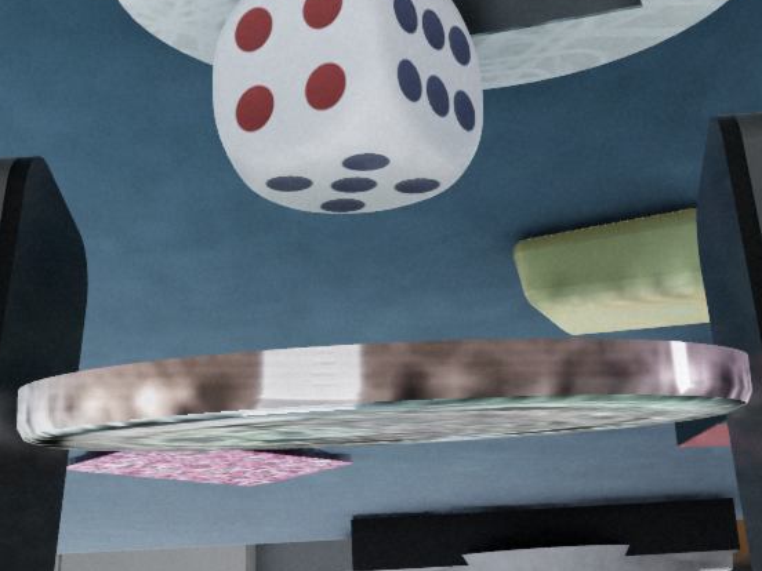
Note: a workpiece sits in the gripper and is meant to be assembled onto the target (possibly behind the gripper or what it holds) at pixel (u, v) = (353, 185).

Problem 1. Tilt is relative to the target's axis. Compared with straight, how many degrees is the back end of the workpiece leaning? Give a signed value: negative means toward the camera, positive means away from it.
+7°
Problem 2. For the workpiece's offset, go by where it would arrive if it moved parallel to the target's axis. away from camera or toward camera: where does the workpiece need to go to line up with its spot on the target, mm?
toward camera, 7 mm
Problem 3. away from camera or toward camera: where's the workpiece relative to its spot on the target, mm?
away from camera, 7 mm
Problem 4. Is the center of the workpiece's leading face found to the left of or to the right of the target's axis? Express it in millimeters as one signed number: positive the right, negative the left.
2
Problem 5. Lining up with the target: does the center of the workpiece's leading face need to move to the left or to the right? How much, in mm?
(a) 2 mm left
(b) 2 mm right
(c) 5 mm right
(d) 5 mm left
a
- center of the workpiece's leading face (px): (386, 380)
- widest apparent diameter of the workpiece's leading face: 728 px
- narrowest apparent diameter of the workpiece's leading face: 62 px
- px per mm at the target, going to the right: 12.0
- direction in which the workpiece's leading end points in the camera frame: [-0.05, -0.96, 0.29]
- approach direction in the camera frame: [-0.06, -0.91, 0.41]
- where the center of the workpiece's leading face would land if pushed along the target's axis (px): (377, 210)
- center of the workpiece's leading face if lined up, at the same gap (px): (361, 363)
